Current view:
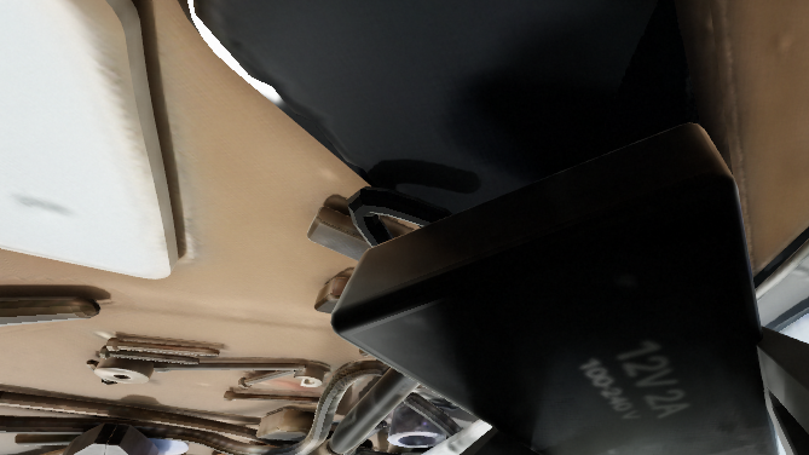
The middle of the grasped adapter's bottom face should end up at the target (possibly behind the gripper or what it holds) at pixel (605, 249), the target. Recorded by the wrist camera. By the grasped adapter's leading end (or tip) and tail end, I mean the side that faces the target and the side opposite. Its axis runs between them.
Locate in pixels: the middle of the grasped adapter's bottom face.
x=621, y=347

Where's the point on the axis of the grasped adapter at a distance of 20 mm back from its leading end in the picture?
x=631, y=418

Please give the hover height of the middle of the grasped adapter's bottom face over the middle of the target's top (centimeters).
3.31 cm

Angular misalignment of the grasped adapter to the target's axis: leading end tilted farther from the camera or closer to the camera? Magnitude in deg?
farther, 10 degrees
